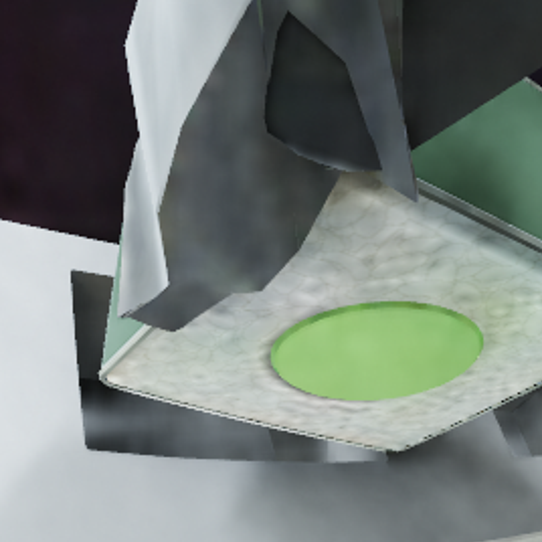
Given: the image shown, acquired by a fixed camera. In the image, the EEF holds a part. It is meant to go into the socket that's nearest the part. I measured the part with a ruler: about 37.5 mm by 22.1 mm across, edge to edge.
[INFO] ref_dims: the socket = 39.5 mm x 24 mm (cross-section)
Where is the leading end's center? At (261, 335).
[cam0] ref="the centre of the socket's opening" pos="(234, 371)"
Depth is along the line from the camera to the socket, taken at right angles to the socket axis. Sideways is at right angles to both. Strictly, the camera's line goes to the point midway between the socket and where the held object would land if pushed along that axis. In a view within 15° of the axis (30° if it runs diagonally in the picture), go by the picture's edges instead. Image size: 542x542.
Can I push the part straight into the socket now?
No. Swing the part's rear end 9° left and 8° away from the camera, pivoting on its leading end. Roll it 9° counterclockwise, as seen from its rear end. Move the part 1 mm away from the camera. Then push it straight in.

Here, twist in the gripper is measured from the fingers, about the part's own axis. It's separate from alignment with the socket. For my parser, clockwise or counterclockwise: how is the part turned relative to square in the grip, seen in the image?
clockwise

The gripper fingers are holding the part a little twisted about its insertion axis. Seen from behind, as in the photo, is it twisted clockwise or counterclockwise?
Clockwise
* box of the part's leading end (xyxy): [92, 203, 395, 454]
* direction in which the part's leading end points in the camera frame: [-0.57, 0.51, 0.65]

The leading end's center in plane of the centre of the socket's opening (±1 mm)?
no
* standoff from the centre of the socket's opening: 8 mm
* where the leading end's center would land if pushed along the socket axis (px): (229, 373)
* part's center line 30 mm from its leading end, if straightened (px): (425, 139)
